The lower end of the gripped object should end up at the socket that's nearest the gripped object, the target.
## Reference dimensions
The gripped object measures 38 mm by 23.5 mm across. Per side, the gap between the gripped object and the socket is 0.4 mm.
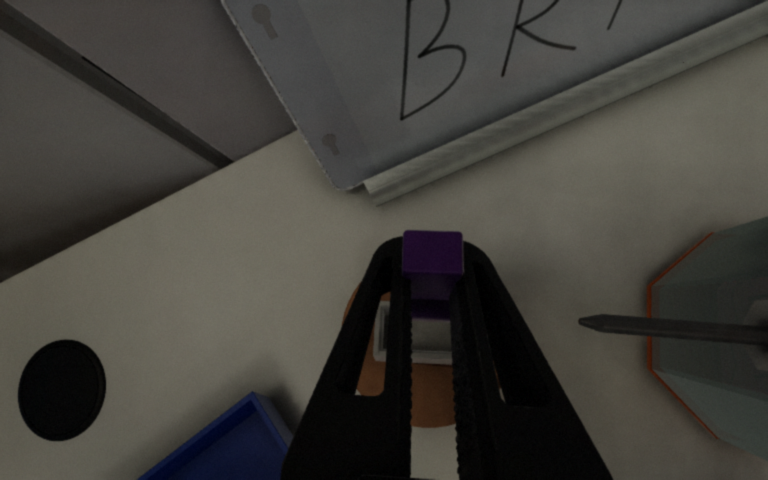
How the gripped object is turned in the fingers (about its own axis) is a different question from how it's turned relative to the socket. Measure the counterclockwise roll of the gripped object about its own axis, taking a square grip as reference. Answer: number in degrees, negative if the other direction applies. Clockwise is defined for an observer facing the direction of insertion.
1
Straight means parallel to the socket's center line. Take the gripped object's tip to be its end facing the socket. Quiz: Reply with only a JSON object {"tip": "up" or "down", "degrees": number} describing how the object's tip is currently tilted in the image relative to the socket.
{"tip": "down", "degrees": 13}
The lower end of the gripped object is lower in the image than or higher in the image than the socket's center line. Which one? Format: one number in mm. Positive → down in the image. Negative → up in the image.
-0.6
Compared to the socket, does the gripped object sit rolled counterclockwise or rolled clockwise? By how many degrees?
4° counterclockwise
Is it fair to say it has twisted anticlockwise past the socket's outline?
Yes
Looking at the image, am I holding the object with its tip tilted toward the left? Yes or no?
Yes
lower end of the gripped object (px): (419, 336)
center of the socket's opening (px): (424, 337)
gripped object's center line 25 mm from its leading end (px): (421, 324)
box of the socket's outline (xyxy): [380, 306, 469, 369]
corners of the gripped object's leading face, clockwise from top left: (378, 309), (462, 312), (463, 365), (375, 361)
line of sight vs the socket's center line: 5°
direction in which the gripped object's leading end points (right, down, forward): [0.04, 0.38, 0.92]
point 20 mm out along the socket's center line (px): (421, 339)
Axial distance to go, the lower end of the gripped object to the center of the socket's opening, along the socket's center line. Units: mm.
Can't tell exactly from nearly end-on: roughly 4 to 26 mm. A side view would settle it.
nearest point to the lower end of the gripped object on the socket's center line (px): (423, 338)
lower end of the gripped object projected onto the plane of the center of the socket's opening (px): (420, 335)
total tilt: 15°
